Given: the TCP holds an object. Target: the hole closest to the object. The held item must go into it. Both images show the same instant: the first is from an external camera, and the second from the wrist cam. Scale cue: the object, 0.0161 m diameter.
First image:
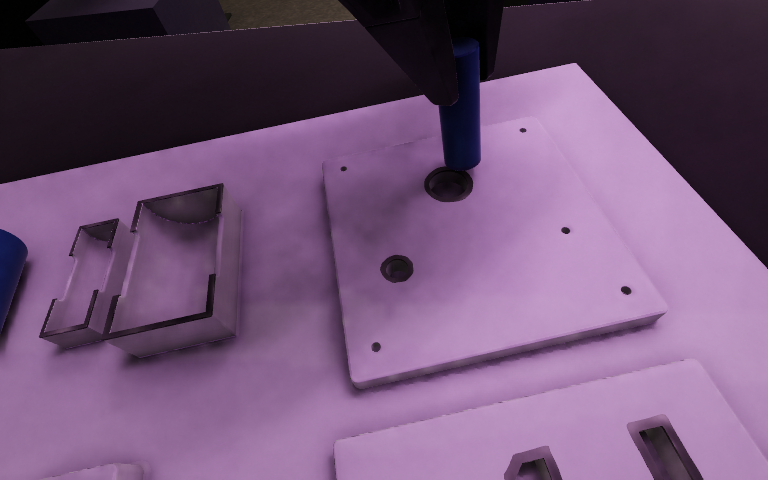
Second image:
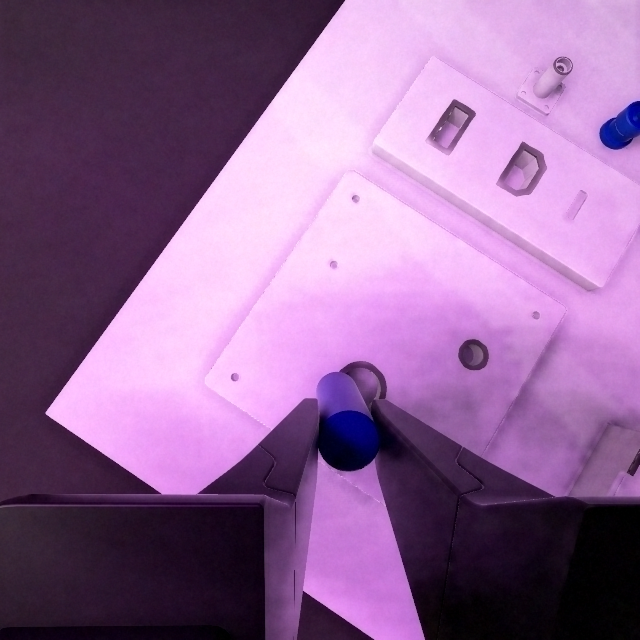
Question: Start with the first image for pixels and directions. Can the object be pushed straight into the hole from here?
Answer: Not yet. Swing the object's back end 7° right and 6° closer to the camera, pivoting on its leading end. Move the object 5.6 mm left and 8.4 mm closer to the camera. Then guide it straight in.
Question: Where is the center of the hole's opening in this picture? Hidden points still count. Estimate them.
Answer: (448, 183)
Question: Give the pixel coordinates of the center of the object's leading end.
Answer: (462, 160)
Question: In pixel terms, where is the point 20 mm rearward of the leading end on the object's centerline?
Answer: (460, 120)
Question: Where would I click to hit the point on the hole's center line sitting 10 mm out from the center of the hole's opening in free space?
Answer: (449, 167)
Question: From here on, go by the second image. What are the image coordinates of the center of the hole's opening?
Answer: (360, 389)
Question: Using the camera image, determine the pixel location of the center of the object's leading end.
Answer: (336, 392)
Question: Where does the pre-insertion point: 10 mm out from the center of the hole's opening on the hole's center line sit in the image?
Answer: (363, 391)
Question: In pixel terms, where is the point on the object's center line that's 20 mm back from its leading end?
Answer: (340, 407)
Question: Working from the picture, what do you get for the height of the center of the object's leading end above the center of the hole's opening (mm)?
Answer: 6.6
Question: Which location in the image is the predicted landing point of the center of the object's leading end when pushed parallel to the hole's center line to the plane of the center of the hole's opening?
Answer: (335, 390)
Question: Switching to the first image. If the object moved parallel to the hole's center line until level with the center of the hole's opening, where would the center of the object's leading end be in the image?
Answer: (461, 170)
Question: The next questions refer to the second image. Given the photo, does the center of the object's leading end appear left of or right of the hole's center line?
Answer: Left
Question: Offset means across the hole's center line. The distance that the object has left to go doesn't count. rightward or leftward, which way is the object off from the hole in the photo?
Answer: leftward
